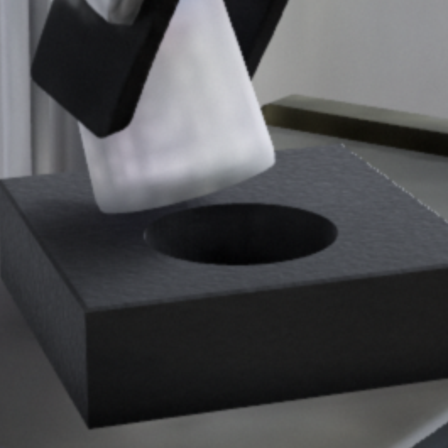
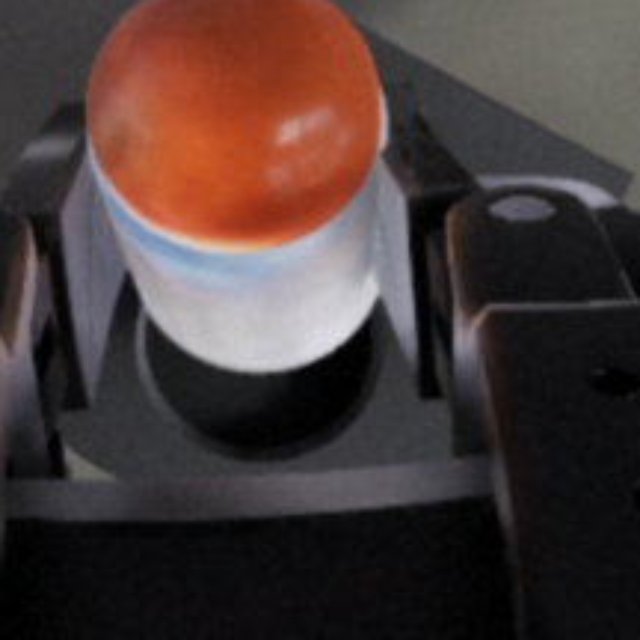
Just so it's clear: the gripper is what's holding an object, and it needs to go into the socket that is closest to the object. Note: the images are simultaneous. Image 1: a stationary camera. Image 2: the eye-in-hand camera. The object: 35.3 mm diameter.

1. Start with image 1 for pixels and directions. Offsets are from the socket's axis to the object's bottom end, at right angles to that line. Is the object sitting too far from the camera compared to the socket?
Yes
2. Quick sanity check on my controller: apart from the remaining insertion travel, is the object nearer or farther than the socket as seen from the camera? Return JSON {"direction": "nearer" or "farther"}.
{"direction": "farther"}
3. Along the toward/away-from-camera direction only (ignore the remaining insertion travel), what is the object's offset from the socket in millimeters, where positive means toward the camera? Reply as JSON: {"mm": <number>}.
{"mm": -8.8}
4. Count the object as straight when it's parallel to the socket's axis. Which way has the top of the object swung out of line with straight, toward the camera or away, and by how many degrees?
Away from the camera, 8°
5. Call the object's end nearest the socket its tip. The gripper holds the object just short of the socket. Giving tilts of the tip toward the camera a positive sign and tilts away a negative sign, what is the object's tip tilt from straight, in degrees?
+8°
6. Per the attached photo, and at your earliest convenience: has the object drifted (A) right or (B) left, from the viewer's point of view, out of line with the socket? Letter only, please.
B
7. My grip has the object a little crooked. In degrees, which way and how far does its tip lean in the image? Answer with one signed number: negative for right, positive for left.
-14°
